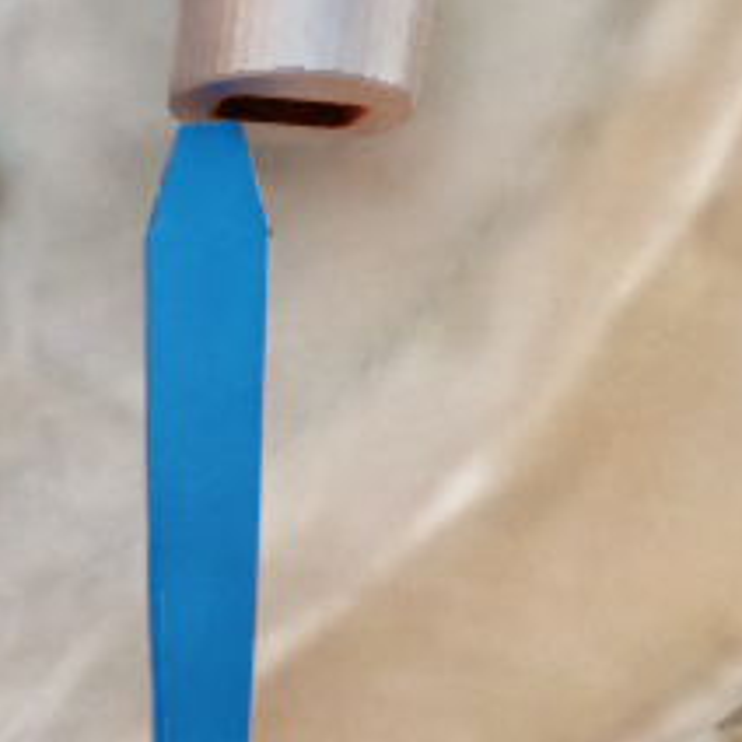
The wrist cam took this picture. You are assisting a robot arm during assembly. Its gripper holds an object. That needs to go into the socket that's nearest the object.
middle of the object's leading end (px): (206, 129)
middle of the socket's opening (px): (288, 112)
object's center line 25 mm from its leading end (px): (204, 337)
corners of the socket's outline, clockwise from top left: (227, 93), (372, 106), (344, 129), (209, 117)
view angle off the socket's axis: 75.5°
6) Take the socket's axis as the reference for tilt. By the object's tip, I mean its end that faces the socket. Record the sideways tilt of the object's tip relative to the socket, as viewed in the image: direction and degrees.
Left, 6.6°
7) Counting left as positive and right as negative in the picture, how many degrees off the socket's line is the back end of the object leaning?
-6.6°
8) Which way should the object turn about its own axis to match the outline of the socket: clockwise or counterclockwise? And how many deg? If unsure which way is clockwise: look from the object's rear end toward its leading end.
clockwise, 7.3°
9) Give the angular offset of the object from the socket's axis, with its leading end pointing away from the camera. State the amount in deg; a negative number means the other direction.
2.7
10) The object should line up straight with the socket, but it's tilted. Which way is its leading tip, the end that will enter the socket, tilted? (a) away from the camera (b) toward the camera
a
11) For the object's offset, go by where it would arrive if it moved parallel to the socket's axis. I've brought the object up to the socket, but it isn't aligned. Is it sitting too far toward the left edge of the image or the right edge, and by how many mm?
The left edge, 9.8 mm
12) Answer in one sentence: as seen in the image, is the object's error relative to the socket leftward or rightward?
Its error is leftward.
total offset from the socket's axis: 9.8 mm
